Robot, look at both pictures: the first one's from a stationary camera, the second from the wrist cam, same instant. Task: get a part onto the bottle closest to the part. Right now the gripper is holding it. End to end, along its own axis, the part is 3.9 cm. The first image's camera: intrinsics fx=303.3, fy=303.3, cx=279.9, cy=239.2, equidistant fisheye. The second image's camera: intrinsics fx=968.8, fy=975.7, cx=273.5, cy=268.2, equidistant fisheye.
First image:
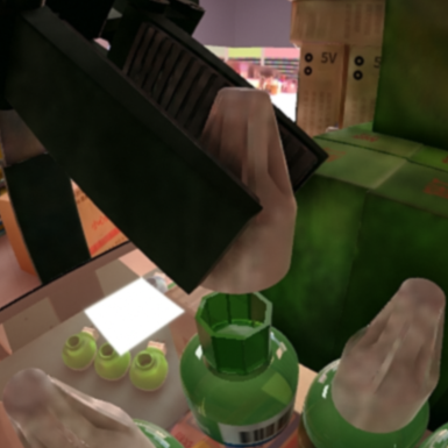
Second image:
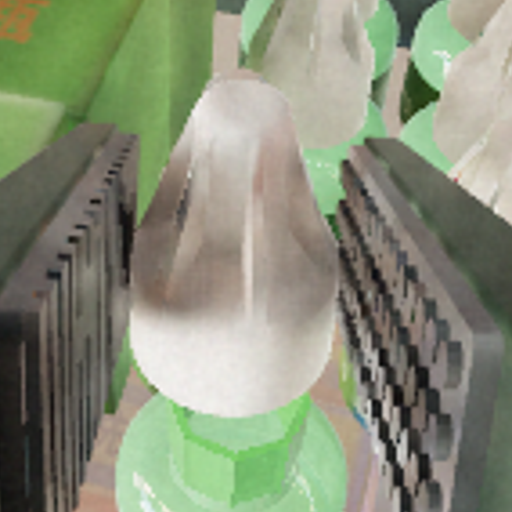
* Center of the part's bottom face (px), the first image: x=235, y=257
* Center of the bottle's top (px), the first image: x=233, y=310
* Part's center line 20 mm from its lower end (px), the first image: x=238, y=180
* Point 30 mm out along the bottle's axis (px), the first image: x=227, y=209
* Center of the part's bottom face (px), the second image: x=231, y=332
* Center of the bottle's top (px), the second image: x=239, y=396
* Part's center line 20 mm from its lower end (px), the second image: x=237, y=229
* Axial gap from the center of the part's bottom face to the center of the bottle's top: 16.5 mm
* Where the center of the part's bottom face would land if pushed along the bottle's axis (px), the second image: x=226, y=395
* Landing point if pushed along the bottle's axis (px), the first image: x=237, y=306
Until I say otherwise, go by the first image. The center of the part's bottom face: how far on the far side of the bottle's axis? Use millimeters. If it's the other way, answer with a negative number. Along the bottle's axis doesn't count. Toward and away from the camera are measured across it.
1.6
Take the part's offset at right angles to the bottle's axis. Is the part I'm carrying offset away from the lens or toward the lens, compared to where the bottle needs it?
It's offset away from the lens.
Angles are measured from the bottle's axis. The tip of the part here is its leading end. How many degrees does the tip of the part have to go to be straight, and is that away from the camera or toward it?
2°, toward the camera
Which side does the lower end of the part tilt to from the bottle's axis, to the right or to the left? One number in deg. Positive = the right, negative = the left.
-3
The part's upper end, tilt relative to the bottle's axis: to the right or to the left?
Right
